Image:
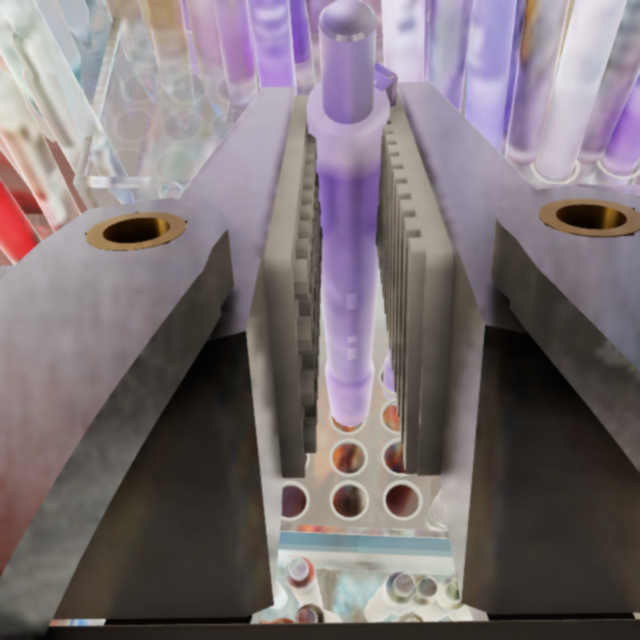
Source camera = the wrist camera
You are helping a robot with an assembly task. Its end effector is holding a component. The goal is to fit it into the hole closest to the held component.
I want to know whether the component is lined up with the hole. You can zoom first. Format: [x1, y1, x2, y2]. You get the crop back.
[270, 380, 410, 520]
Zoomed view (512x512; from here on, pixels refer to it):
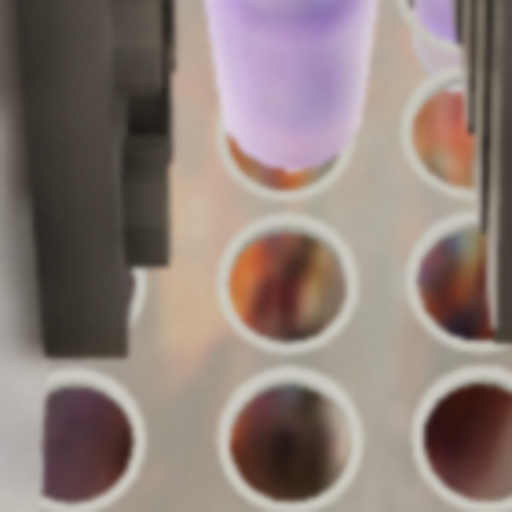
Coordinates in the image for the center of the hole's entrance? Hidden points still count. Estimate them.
(287, 282)
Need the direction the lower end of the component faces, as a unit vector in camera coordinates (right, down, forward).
[0.04, 0.42, 0.91]
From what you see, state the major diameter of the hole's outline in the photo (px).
120 px
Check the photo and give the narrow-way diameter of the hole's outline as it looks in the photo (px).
117 px
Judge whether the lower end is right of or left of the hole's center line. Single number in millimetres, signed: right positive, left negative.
0.4
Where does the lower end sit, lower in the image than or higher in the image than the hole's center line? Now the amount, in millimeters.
Lower, 4.0 mm
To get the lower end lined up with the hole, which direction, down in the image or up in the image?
Up
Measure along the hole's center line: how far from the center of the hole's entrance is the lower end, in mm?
Unclear when looking along the axis: about 39 to 67 mm. A side view would settle it.
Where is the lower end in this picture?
(292, 163)
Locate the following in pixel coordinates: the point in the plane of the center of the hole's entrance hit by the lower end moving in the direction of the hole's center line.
(292, 324)
